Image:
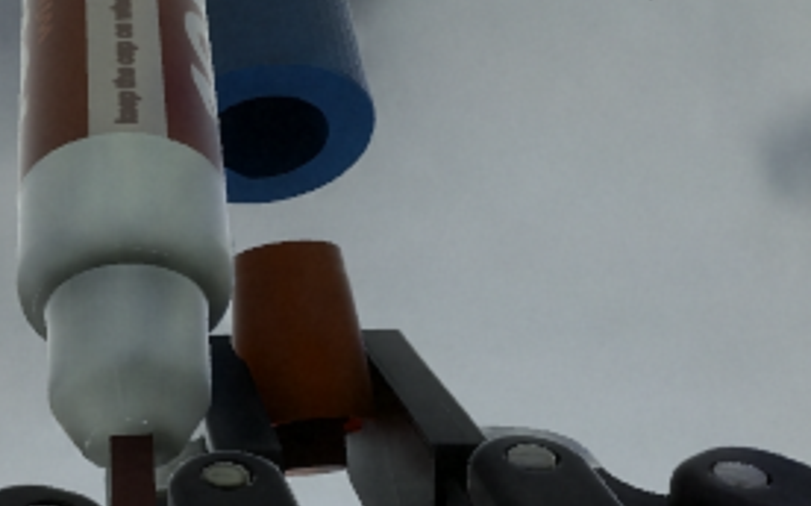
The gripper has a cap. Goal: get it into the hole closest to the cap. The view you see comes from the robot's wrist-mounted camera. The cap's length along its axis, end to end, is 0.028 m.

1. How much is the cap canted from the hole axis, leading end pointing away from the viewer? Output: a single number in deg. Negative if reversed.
-18
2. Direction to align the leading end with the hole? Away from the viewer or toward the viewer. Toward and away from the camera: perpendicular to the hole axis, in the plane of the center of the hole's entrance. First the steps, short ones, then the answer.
Leading end at (286, 256), hole at (264, 138)
Gap along the axis ≈ 24.3 mm
Pushed straight in, it lands at (262, 117)
Its miss has a component of 21.3 px toward the viewer
Scale that way ≈ 4.33 px/mm
Offset = 21.3 / 4.33 = 4.9 mm
Answer: away
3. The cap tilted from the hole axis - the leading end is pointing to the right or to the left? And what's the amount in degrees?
3° right
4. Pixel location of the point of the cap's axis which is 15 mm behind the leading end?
(299, 367)
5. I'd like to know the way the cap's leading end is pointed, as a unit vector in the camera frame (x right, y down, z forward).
[-0.07, -0.94, 0.32]
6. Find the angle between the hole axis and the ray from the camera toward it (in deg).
51
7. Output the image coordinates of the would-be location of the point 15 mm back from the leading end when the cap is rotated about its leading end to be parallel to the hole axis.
(303, 354)
